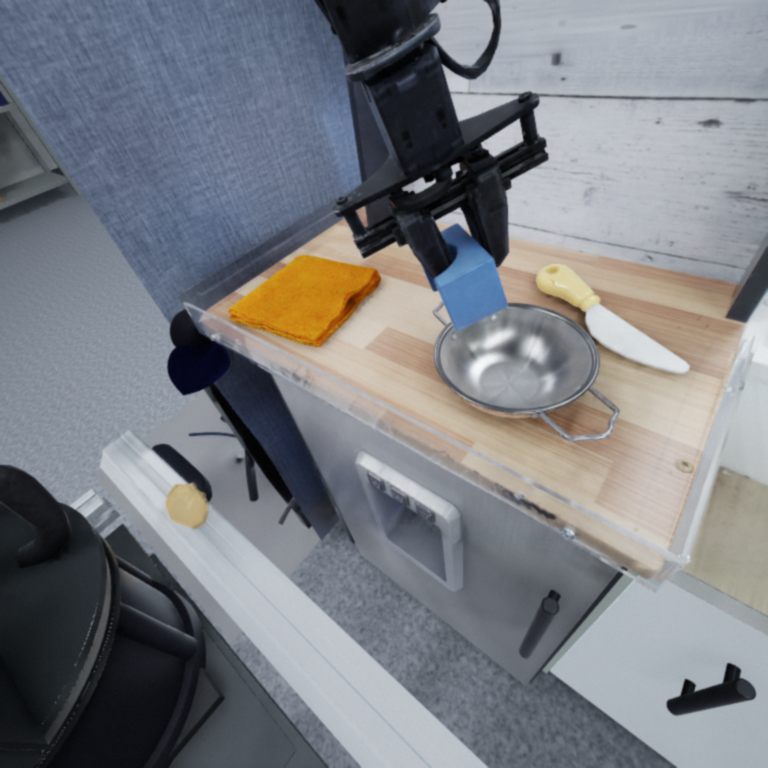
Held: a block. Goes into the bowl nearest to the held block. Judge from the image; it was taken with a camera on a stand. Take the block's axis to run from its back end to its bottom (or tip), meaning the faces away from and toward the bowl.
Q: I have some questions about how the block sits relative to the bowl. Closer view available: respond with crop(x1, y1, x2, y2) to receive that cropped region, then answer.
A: crop(290, 160, 700, 570)
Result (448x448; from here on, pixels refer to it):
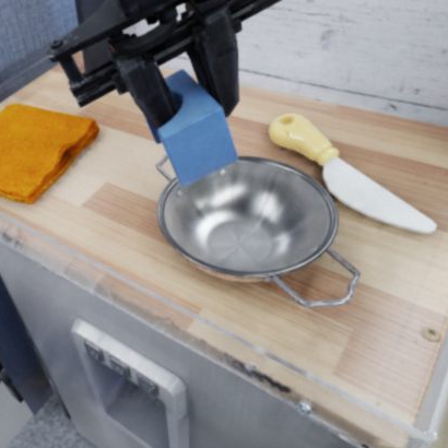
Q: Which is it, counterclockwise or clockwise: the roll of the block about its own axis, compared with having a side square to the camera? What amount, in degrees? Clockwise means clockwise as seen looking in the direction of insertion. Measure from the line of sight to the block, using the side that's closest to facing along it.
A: 6° counterclockwise
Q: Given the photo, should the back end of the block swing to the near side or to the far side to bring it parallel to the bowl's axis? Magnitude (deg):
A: 1° to the near side
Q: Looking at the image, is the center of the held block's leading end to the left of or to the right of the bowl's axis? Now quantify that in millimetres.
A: 29.2 mm left
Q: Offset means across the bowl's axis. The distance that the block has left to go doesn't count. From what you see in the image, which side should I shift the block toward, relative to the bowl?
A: The right
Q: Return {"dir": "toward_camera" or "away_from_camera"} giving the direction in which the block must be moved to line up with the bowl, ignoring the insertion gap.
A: {"dir": "toward_camera"}
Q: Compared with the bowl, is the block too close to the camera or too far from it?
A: Too far
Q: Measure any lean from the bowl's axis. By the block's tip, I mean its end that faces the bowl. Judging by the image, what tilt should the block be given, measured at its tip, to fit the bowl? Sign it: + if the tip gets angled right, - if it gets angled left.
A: -18°
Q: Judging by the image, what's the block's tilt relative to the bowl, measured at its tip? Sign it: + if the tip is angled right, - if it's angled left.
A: 18°
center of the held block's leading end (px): [192, 148]
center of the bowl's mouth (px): [243, 209]
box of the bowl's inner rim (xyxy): [163, 160, 331, 270]
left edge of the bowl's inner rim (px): [163, 206]
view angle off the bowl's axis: 47°
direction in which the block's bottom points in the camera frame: [0.44, 0.68, 0.59]
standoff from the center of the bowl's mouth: 36.5 mm
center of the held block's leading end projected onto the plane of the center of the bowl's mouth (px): [192, 200]
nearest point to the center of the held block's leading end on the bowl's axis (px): [249, 155]
